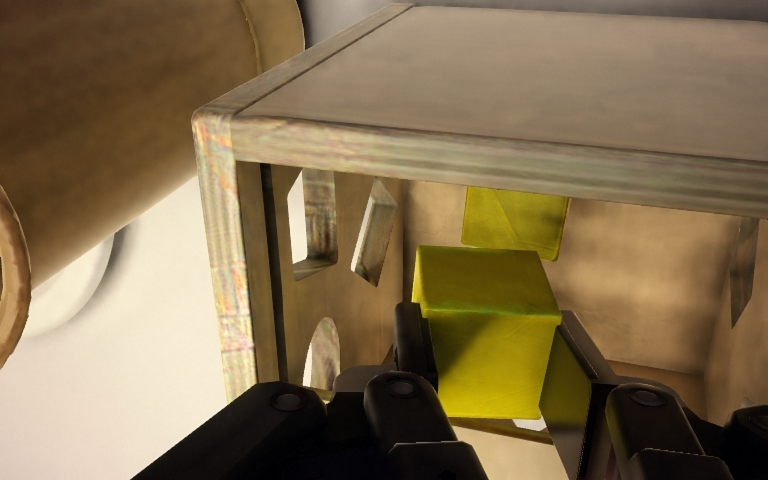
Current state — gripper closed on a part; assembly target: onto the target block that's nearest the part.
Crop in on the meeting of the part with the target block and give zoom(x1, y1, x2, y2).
zoom(340, 120, 670, 450)
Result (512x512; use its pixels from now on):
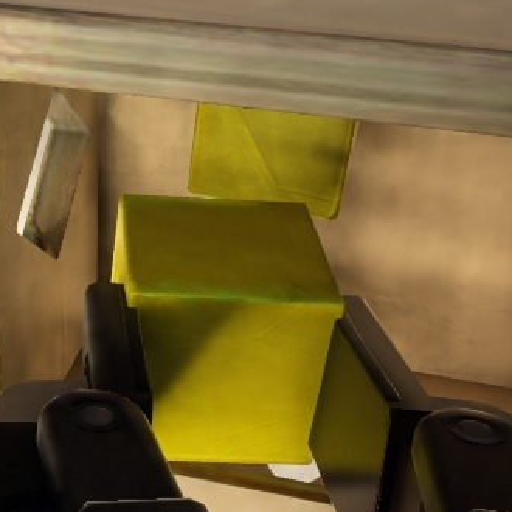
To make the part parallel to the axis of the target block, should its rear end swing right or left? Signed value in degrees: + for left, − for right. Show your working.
Leading end at [202, 275]
20 mm back along its center line: [217, 350]
If it were straight, that would be at [174, 342]
The difference has a component of 43.3 px right
At about 6.92 px/mm, that's 43.3 / 6.92 = 6.3 mm
Its rear end leans asin(6.3 / 20) = 18° that way, so its leading end points left
=> 18
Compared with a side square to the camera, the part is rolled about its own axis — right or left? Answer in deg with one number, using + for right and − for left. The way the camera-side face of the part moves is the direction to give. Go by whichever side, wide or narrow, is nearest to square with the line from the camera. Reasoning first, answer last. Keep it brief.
Across its leading end, its midline runs from [111, 270] to [292, 279]
Square to the camera, that would run from [113, 292] to [293, 257]
So it's rolled about 16° right
=> 16
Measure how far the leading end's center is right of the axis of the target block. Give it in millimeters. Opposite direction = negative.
-2.1
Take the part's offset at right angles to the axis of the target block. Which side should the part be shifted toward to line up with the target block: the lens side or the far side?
the lens side
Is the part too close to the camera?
No.
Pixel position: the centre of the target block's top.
[270, 141]
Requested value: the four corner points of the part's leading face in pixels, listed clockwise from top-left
[119, 192], [307, 201], [279, 351], [104, 343]
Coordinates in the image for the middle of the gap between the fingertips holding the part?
[216, 344]
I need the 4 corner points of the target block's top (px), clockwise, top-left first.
[201, 55], [363, 82], [336, 224], [185, 195]
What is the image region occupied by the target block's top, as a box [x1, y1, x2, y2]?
[185, 55, 363, 224]
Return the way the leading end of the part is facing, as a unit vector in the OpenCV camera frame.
[-0.01, -0.48, 0.88]
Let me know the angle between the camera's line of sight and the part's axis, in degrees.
34°
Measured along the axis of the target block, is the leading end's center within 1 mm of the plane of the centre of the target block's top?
No
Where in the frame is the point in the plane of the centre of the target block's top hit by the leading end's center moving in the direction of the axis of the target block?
[245, 172]
